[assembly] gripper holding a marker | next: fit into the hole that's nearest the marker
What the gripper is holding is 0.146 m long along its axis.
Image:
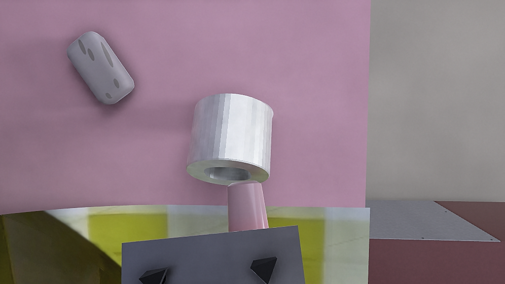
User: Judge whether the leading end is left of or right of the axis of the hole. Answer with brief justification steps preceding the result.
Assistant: Leading end at (243, 182), hole at (227, 174)
Gap along the axis ≈ 4.5 mm
Pushed straight in, it lands at (244, 173)
Its miss has a component of 16.4 px right
Scale that way ≈ 2.12 px/mm
Offset = 16.4 / 2.12 = 7.7 mm
Answer: right
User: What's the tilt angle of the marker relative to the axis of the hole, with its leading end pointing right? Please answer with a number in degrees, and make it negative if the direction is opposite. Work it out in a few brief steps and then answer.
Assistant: Leading end at (243, 182)
10 mm back along its center line: (246, 204)
If it were straight, that would be at (242, 204)
The difference has a component of 4.0 px right
At about 2.2 px/mm, that's 4.0 / 2.2 = 1.8 mm
Its tail end leans asin(1.8 / 10) = 10° that way, so its leading end points left
Answer: -10
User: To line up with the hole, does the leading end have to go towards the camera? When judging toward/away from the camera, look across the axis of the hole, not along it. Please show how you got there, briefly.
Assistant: Leading end at (243, 182), hole at (227, 174)
Gap along the axis ≈ 4.5 mm
Pushed straight in, it lands at (244, 173)
Its miss has a component of 2.1 px towards the camera
Scale that way ≈ 0.65 px/mm
Offset = 2.1 / 0.65 = 3.2 mm
Answer: no
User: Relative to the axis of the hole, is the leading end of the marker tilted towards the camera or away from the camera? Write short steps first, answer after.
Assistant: If it were straight, the marker would be seen about 74° from end-on
It's seen about 83° from end-on
Its tail end leans 83 - 74 = 9° away from the camera, so its leading end points towards the camera
Answer: towards
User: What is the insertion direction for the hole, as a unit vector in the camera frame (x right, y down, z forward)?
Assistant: [0.06, -0.91, 0.40]
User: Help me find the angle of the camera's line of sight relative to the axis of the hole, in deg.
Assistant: 72
